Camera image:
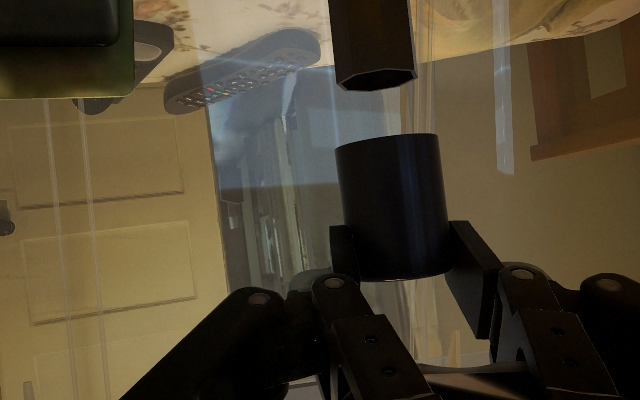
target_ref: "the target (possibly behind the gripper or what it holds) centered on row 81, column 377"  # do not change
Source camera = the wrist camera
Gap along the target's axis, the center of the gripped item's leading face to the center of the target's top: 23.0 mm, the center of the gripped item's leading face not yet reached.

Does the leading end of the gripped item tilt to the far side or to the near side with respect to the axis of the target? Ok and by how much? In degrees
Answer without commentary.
Near side, 1°
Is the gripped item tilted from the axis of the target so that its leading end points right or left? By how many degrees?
Left, 1°
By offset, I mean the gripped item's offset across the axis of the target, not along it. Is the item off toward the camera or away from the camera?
toward the camera
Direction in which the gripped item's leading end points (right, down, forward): [-0.12, -0.99, 0.03]
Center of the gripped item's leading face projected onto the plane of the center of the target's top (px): [378, 75]
